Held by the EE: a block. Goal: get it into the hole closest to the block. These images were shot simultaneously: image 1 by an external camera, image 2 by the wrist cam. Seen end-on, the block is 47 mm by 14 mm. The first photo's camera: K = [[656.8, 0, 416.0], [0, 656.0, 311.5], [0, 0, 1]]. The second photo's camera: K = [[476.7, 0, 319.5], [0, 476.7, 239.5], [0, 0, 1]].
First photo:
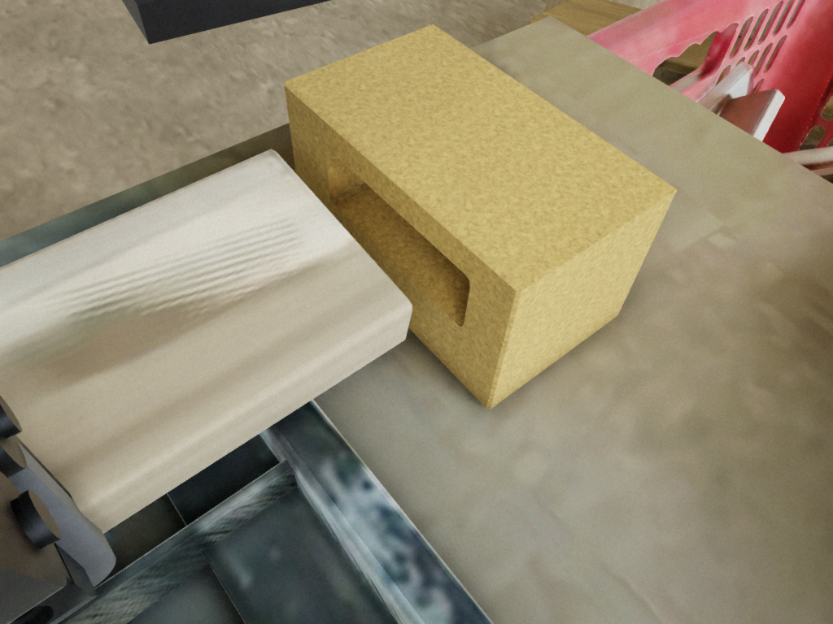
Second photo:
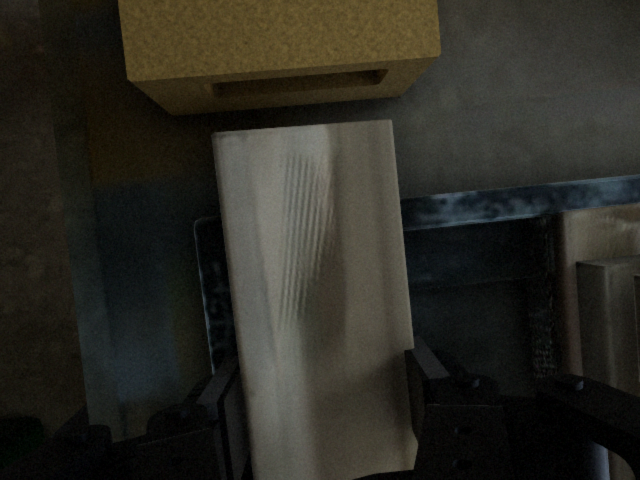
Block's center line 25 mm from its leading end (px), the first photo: (227, 300)
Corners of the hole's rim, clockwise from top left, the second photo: (202, 83), (390, 68), (379, 84), (212, 98)
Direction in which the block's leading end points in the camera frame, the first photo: [0.77, -0.48, 0.42]
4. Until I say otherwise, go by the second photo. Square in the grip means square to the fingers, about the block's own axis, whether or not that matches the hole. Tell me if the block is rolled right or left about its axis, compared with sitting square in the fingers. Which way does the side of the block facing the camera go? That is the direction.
Right
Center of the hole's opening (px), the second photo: (297, 84)
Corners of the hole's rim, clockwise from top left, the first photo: (325, 146), (471, 280), (462, 329), (329, 200)
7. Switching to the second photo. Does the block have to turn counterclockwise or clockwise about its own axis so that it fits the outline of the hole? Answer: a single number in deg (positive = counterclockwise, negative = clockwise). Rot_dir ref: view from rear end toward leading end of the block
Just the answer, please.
+7
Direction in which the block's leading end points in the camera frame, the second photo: [-0.11, -0.99, -0.06]
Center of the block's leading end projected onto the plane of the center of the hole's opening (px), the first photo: (391, 214)
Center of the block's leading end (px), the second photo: (301, 130)
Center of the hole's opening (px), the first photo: (391, 235)
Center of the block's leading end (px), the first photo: (337, 242)
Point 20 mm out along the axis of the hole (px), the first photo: (314, 276)
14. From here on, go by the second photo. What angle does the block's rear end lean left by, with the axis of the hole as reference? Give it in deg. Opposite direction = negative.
-1
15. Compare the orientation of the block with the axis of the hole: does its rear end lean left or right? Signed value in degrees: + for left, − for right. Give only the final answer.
-1
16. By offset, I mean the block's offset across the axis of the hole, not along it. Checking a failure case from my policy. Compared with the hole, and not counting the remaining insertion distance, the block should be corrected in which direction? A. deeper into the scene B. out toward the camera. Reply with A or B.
A
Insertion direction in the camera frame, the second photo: [-0.10, -0.99, -0.07]
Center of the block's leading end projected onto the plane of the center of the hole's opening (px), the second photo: (296, 78)
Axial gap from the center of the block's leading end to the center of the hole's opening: 13.6 mm
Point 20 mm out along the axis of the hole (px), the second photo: (304, 156)
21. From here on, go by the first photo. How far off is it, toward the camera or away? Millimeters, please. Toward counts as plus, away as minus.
+4.6 mm
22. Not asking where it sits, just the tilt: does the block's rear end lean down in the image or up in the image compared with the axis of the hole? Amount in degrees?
0°
